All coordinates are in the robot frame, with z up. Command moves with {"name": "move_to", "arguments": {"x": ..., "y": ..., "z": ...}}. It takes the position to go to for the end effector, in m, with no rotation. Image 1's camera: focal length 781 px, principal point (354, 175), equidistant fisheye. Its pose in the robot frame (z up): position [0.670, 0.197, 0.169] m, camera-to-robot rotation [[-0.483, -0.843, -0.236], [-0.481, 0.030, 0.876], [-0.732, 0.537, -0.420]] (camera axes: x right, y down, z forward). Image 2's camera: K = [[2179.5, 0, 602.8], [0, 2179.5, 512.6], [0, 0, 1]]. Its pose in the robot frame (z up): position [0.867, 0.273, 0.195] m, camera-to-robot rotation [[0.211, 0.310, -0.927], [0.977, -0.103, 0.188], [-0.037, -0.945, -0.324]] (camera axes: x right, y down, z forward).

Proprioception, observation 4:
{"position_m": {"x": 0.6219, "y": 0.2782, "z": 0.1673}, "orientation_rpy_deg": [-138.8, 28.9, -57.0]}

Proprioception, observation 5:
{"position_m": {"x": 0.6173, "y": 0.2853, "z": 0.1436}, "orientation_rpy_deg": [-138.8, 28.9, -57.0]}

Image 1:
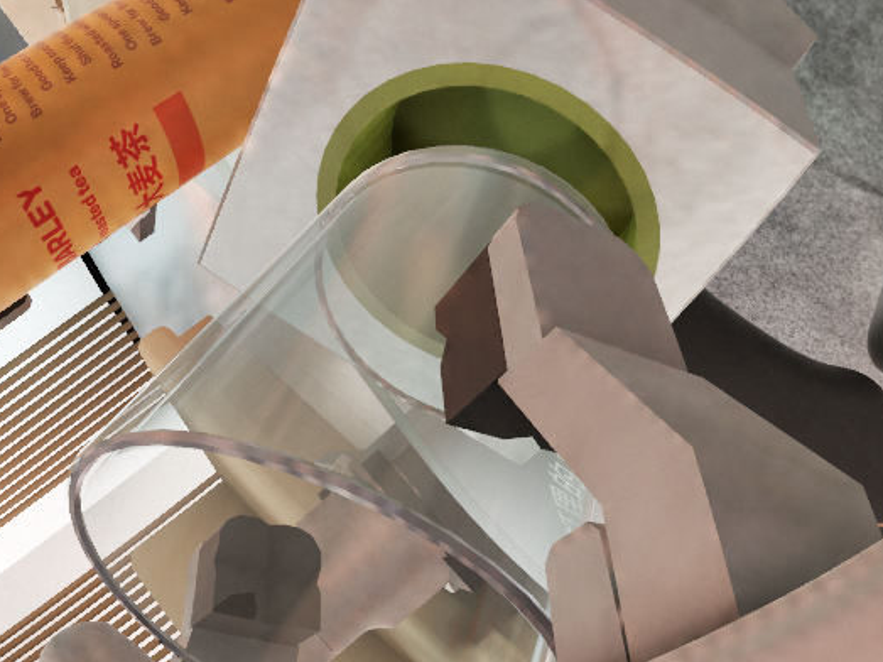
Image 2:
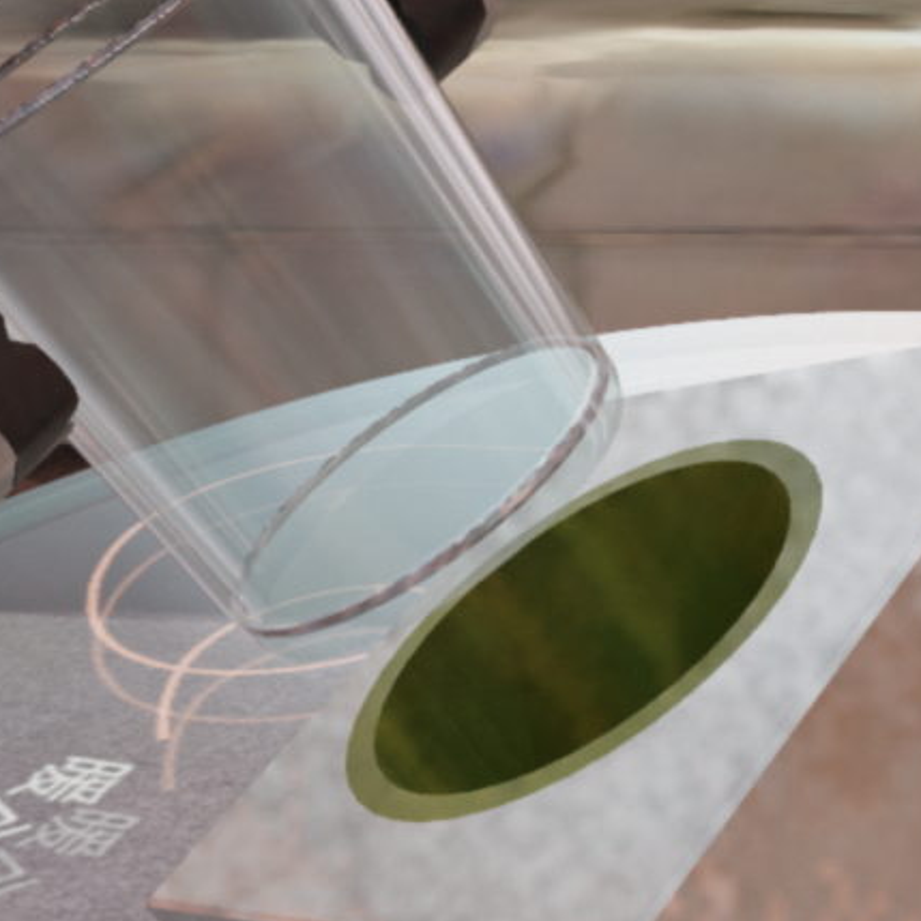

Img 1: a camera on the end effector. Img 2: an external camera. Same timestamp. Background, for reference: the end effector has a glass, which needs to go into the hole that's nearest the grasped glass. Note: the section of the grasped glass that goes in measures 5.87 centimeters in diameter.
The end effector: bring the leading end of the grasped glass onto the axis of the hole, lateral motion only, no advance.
{"name": "move_to", "arguments": {"x": 0.6164, "y": 0.2903, "z": 0.1466}}

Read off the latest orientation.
[-138.8, 28.9, -57.0]
